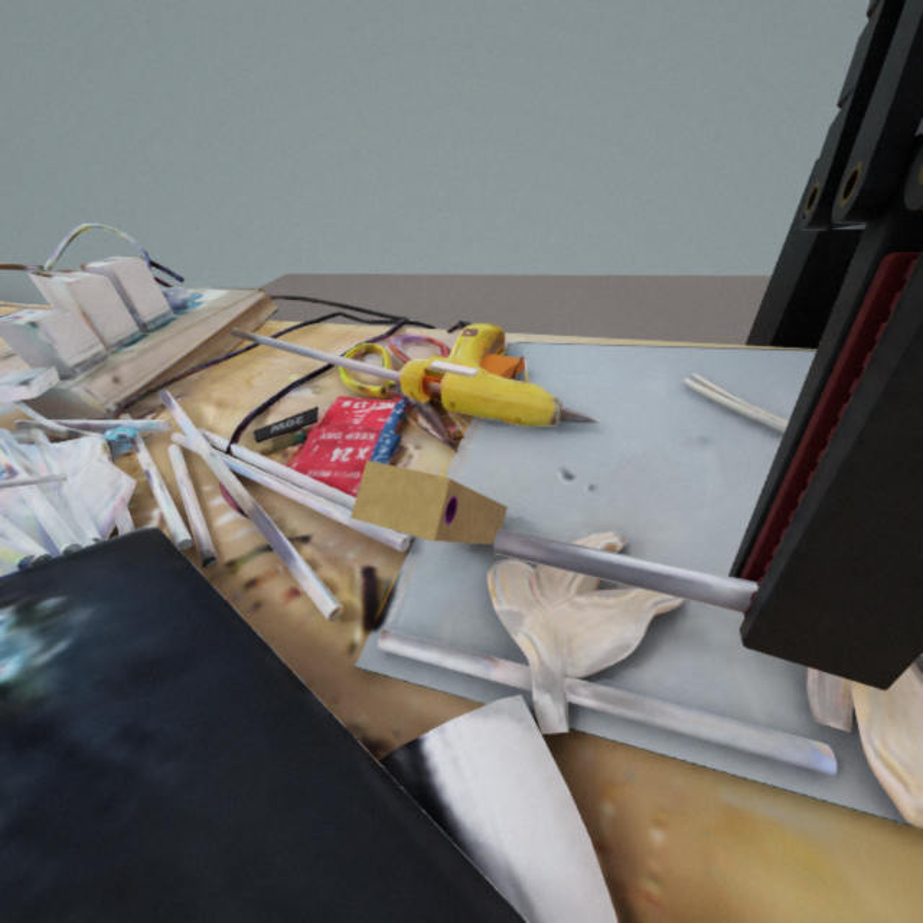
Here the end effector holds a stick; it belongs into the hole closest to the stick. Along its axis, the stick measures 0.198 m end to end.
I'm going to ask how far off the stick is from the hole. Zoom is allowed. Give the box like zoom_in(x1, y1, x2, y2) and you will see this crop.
zoom_in(390, 410, 680, 700)
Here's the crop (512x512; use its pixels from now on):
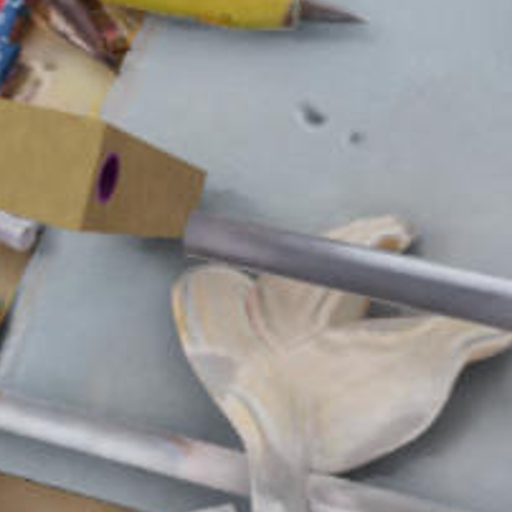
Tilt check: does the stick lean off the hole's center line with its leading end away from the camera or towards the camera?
away
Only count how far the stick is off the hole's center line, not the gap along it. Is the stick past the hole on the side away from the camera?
No
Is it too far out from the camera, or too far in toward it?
Too far in toward the camera, 6 mm.
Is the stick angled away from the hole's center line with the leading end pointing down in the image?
yes
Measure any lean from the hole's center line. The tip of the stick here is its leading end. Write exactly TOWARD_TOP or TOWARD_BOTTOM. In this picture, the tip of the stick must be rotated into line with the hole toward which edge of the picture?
TOWARD_TOP
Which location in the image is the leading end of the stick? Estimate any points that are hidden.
[189, 232]
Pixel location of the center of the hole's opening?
[108, 178]
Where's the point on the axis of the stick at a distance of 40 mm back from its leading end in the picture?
[474, 296]
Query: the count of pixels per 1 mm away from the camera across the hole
2.0
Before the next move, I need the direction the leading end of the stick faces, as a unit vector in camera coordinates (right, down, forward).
[-0.91, -0.14, 0.38]
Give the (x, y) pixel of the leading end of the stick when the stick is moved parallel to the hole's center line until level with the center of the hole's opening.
[87, 205]
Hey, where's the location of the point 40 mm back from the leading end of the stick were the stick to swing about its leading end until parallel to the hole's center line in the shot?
[471, 307]
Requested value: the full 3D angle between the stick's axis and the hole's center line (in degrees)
3.5 degrees
